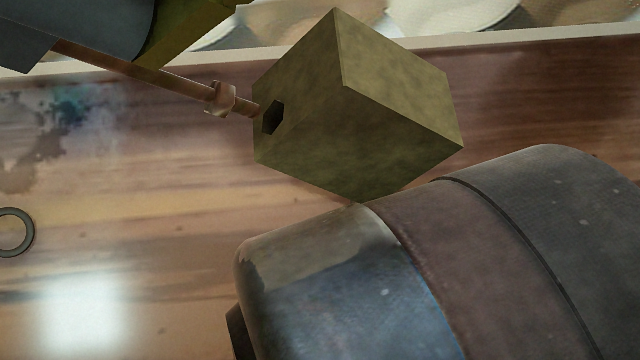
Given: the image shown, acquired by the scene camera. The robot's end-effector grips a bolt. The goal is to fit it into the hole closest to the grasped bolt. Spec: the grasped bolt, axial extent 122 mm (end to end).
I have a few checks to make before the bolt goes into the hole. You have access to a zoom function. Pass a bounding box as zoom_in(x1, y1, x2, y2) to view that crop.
zoom_in(130, 20, 300, 190)
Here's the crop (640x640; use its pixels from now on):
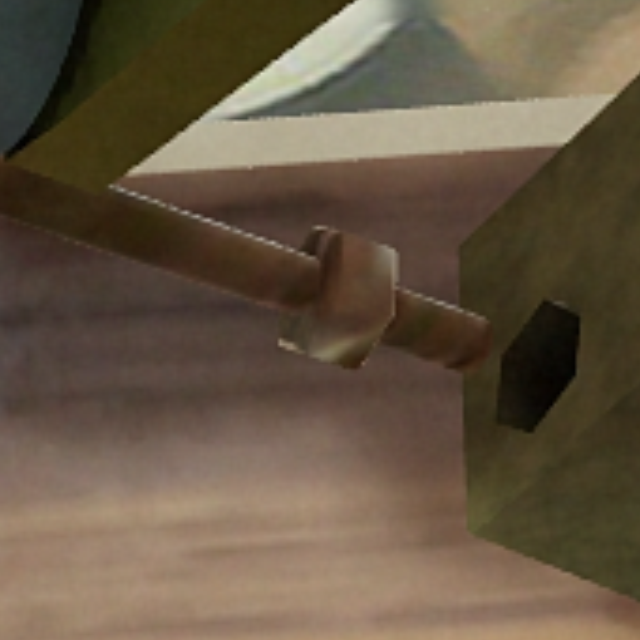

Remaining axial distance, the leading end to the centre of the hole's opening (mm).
2.1 mm

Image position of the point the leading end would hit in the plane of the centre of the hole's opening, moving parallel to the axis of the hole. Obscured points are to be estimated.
(499,356)

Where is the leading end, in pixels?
(477,346)

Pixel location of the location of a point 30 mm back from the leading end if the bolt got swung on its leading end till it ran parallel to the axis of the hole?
(128,190)

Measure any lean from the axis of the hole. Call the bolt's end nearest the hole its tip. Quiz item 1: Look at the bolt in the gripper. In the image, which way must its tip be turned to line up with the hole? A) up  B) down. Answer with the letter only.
B

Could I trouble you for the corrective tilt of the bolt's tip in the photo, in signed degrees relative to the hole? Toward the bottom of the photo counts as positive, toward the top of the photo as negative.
+4°

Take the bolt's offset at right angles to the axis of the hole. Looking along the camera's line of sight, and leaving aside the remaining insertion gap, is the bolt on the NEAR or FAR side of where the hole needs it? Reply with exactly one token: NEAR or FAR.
FAR

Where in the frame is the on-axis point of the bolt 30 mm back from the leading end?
(117,222)

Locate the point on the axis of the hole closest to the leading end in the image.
(514,355)

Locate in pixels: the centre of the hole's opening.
(537,365)
